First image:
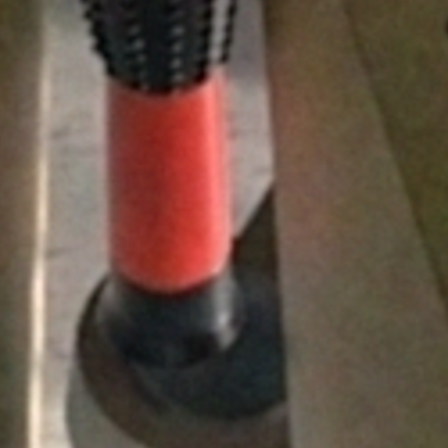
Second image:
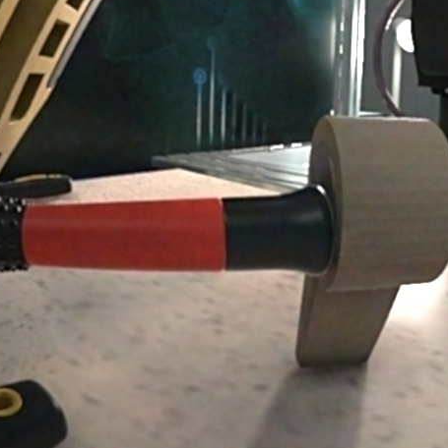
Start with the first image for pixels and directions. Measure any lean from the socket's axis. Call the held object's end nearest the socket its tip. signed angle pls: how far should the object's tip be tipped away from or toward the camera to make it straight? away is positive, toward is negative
-2.0°

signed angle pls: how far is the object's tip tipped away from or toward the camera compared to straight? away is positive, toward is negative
+2.0°

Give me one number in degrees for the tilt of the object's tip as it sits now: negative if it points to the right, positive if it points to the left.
-6.7°

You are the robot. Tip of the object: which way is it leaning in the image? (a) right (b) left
a

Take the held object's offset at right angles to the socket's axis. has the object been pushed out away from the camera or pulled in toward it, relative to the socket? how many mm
pushed out away from the camera, 2 mm

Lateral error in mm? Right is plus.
-6 mm

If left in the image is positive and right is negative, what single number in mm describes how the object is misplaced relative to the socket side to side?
+6 mm
